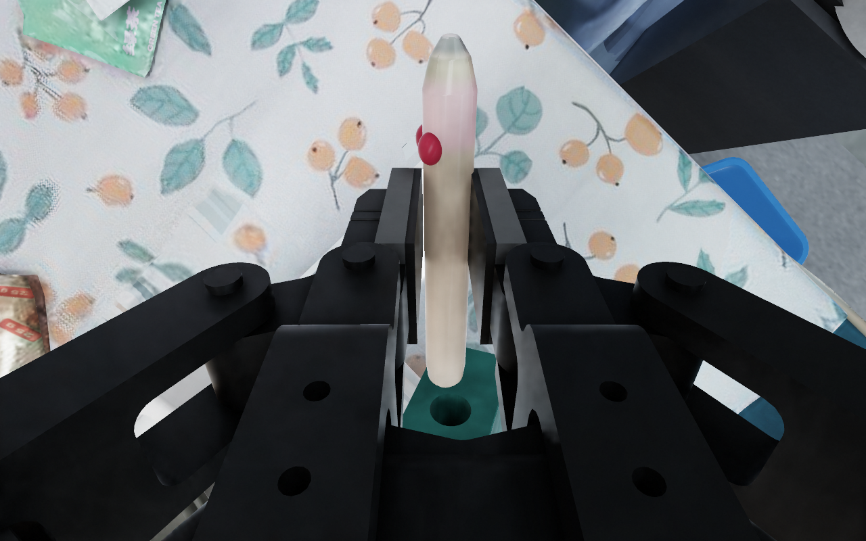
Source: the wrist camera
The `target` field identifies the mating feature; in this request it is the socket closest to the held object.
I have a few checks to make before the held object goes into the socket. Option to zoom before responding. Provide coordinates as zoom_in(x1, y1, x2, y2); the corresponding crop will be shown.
zoom_in(370, 210, 610, 450)
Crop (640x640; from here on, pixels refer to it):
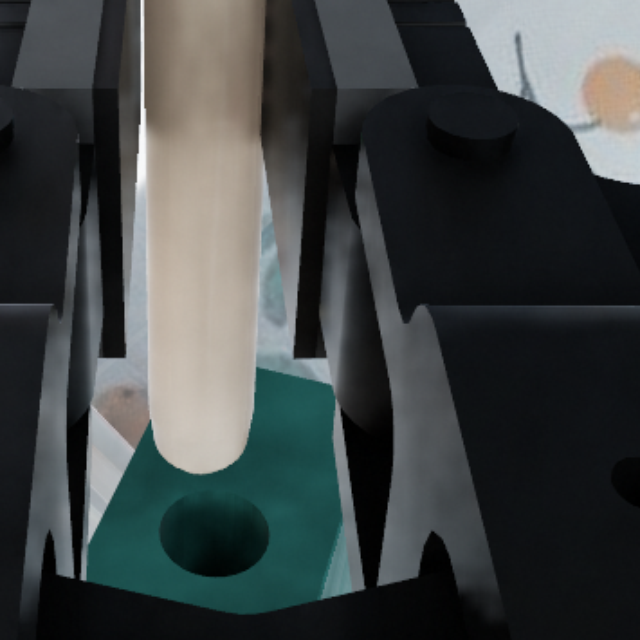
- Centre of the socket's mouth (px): (214,532)
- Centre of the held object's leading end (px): (200,458)
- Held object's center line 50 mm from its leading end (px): (206,52)
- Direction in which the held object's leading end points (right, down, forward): [0.00, 0.84, 0.54]
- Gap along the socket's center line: 10.1 mm
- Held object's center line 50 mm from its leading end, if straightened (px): (212,54)
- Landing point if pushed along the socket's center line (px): (198,521)
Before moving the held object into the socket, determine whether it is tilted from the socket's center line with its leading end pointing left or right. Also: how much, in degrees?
Right, 1°
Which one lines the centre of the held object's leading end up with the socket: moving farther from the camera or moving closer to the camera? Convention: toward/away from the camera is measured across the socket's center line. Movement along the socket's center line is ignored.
Closer
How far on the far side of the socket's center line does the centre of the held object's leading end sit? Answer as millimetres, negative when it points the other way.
1.5
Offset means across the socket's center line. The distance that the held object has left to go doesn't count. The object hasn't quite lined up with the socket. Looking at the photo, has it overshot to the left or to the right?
It has overshot to the left.
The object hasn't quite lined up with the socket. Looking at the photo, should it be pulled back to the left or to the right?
It should be pulled back to the right.
